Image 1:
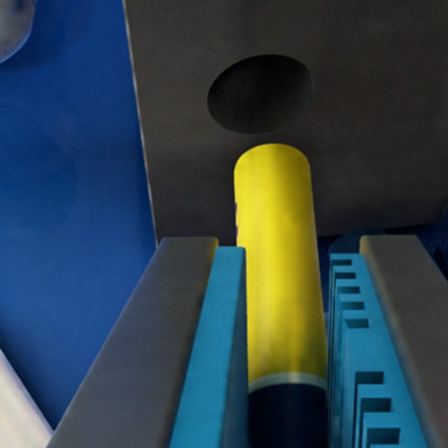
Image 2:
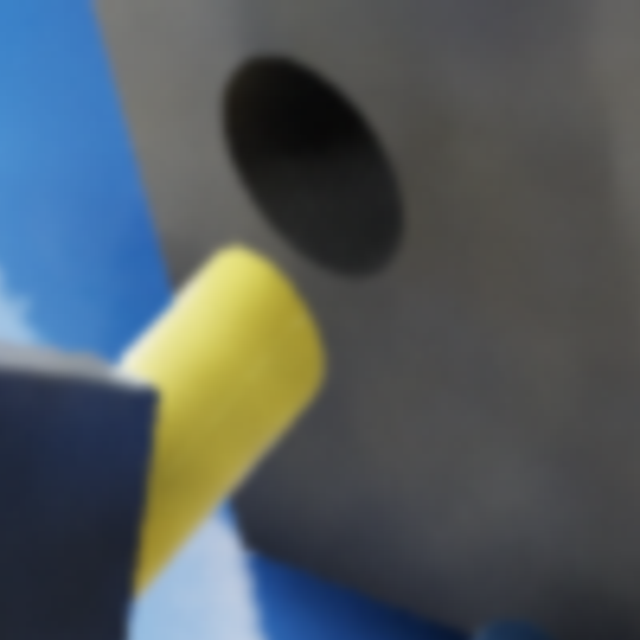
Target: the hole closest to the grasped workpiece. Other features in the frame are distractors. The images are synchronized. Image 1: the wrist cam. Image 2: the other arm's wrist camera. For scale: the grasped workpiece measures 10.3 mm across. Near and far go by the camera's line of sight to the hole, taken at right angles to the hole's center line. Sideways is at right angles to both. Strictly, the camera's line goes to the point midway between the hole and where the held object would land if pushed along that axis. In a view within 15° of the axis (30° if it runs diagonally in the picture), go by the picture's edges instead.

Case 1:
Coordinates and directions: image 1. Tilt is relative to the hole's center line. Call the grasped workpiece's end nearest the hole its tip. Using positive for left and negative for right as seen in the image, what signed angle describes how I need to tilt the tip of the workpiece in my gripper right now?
6°
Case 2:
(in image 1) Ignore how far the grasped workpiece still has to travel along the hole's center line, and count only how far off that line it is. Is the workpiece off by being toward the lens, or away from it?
Away from the lens, 4.0 mm.
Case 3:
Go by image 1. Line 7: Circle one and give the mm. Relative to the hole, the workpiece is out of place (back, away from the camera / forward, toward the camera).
Back, away from the camera, 4.0 mm
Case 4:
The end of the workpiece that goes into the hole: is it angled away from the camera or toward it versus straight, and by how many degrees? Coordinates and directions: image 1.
Away from the camera, 4°
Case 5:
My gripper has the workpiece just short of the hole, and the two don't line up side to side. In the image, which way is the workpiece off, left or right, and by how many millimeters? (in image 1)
Left, 0.6 mm
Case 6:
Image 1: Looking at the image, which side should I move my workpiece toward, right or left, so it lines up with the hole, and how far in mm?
Right, 0.6 mm
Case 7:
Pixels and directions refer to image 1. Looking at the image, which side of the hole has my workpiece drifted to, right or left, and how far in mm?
Left, 0.6 mm
